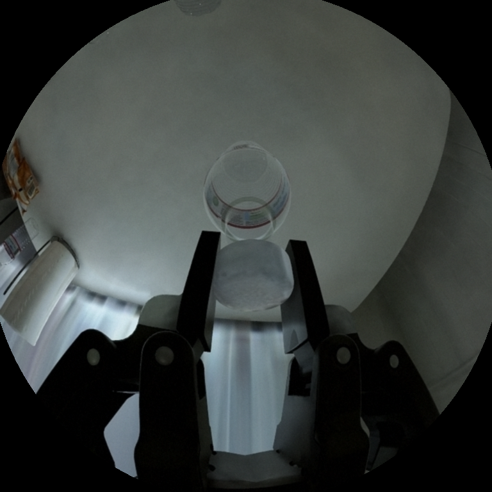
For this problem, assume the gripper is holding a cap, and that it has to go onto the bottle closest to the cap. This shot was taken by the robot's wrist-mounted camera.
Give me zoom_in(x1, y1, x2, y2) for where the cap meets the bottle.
zoom_in(170, 160, 330, 320)
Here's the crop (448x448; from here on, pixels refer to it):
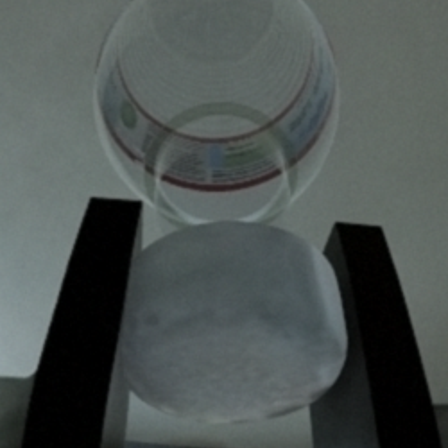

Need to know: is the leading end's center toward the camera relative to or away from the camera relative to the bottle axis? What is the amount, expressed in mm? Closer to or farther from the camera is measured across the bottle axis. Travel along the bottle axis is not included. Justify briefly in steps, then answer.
Leading end at (229, 301), bottle at (222, 207)
Gap along the axis ≈ 20.2 mm
Pushed straight on, it lands at (225, 215)
Its miss has a component of 8.3 px away from the camera
Scale that way ≈ 5.15 px/mm
Offset = 8.3 / 5.15 = 1.6 mm
=> Away, 1.6 mm

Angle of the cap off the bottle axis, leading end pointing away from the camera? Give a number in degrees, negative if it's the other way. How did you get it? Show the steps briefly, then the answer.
If it were straight, the cap would be seen about 44° from end-on
It's seen about 49° from end-on
Its rear end leans 49 - 44 = 5° away from the camera, so its leading end points toward the camera
=> -5

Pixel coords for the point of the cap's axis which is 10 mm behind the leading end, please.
(230, 365)

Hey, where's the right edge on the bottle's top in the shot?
(292, 203)

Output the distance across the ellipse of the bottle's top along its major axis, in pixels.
138 px

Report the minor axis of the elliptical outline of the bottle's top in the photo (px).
116 px

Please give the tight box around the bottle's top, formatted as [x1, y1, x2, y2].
[153, 144, 291, 261]

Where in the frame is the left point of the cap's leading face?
(122, 304)

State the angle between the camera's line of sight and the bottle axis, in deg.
33 degrees

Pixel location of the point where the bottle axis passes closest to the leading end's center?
(226, 292)
